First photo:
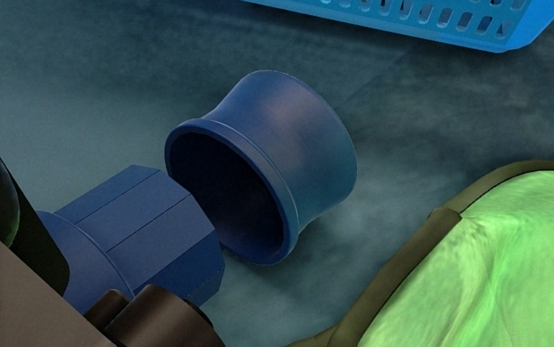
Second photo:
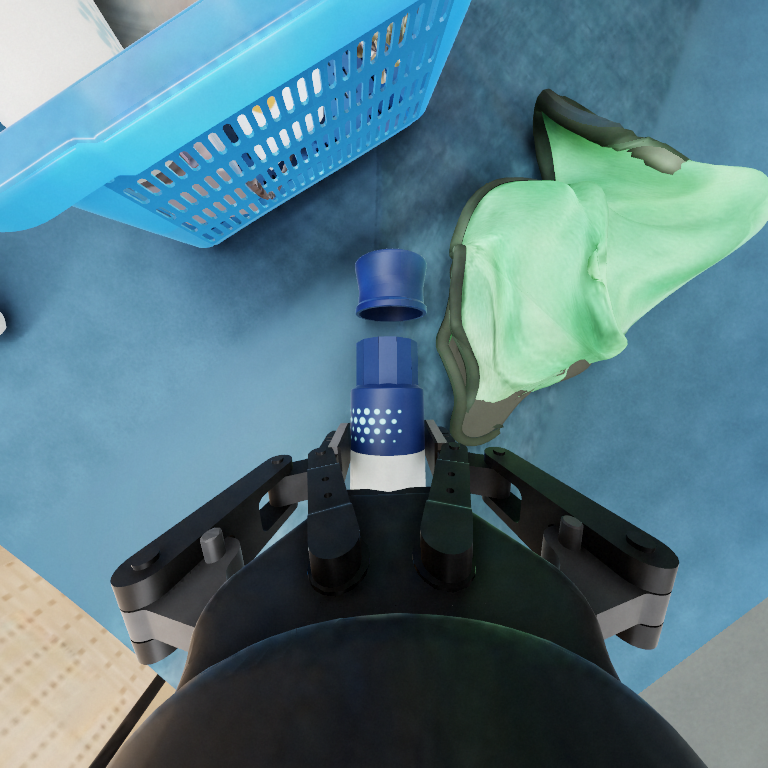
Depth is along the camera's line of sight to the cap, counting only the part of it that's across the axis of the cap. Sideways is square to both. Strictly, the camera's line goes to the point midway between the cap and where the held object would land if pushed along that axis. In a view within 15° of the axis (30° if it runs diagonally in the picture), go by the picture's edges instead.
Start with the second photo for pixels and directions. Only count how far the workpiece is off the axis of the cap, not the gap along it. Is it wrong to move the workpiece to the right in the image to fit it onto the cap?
No

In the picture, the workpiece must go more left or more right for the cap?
More right

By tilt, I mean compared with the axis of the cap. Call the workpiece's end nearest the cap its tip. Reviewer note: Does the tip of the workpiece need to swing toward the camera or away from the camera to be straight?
The tip needs to swing 8° toward the camera.

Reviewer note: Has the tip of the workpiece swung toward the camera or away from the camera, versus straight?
The tip has swung 8° away from the camera.

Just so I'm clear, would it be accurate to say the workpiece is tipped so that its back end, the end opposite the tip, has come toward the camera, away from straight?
Yes
